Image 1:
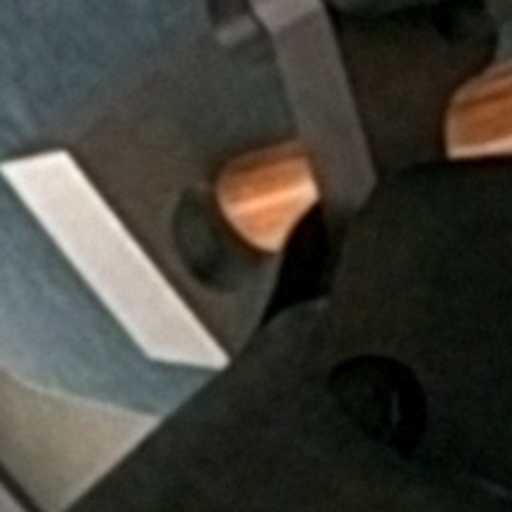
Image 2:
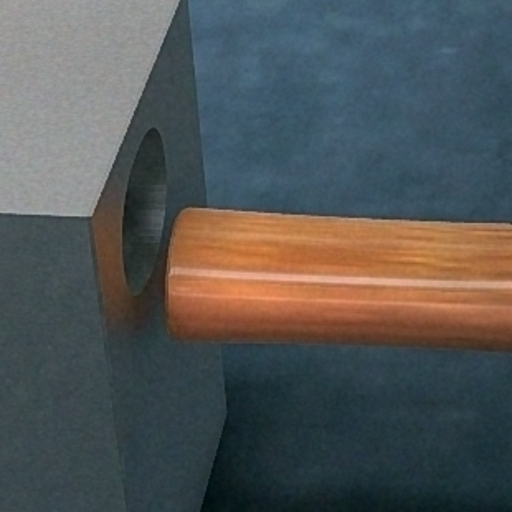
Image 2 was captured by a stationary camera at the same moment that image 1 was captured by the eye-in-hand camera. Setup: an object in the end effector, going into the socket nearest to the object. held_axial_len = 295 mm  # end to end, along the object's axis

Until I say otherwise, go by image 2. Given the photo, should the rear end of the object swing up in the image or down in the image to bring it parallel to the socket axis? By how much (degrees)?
down, 0.9 degrees

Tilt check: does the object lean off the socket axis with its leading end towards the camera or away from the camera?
towards

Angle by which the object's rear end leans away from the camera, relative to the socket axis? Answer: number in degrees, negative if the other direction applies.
5.5

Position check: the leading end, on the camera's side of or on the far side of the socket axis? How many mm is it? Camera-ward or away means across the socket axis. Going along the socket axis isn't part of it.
far side, 8.7 mm
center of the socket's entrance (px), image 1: (216, 238)
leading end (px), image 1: (254, 204)
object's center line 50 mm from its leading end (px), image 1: (359, 171)
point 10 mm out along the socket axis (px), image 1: (235, 237)
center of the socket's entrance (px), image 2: (145, 211)
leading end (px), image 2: (173, 274)
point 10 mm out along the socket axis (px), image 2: (202, 213)
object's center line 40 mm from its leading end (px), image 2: (405, 282)
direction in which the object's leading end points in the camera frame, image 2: [-0.98, -0.03, 0.21]
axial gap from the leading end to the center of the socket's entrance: 3.6 mm
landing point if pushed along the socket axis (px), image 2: (153, 273)
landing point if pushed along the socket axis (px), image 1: (247, 205)

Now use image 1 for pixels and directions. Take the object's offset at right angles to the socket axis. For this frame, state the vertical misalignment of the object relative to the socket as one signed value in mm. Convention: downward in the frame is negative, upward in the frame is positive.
+8.7 mm

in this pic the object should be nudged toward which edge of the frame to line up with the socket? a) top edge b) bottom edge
b
